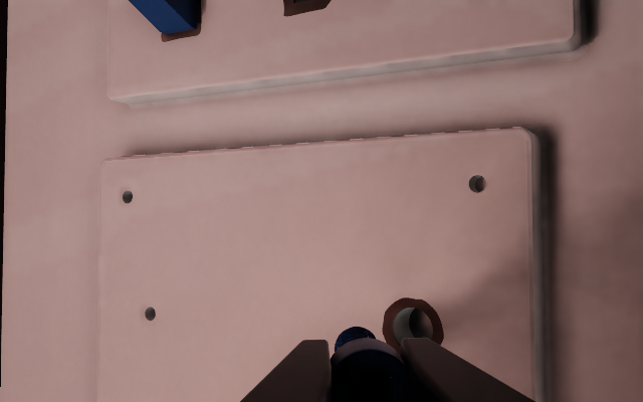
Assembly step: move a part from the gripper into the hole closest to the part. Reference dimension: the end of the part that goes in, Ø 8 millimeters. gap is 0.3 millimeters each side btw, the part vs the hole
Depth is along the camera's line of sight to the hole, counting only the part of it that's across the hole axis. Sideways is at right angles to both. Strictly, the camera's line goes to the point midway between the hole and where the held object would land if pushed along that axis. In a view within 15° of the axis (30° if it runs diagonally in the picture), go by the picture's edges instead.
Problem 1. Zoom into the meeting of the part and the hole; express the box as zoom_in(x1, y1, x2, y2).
zoom_in(190, 132, 460, 402)
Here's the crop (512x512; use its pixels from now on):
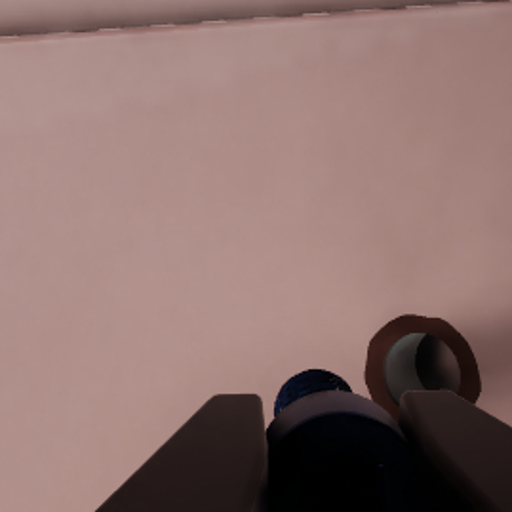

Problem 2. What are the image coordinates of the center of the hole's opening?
(420, 374)

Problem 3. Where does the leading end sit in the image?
(315, 409)

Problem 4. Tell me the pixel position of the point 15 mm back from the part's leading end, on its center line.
(327, 449)

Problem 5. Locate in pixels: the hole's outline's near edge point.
(457, 362)

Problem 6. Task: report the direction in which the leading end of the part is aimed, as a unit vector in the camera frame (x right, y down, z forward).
[-0.02, -0.02, 1.00]

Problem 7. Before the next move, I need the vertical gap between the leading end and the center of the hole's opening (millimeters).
16

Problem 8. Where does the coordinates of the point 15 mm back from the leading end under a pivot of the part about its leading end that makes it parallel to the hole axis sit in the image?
(241, 433)

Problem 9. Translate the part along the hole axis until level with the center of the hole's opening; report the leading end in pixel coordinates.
(378, 387)

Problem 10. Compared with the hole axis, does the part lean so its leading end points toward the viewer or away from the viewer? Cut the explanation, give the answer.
away

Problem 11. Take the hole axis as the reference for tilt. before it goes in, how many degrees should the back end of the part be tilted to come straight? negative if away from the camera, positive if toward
-26°

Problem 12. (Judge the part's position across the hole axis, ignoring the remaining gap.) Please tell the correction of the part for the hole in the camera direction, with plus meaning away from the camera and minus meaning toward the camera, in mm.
-5 mm

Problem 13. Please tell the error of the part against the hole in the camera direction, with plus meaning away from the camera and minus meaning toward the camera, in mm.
+5 mm

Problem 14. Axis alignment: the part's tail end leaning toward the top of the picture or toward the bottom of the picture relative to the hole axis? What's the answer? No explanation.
down
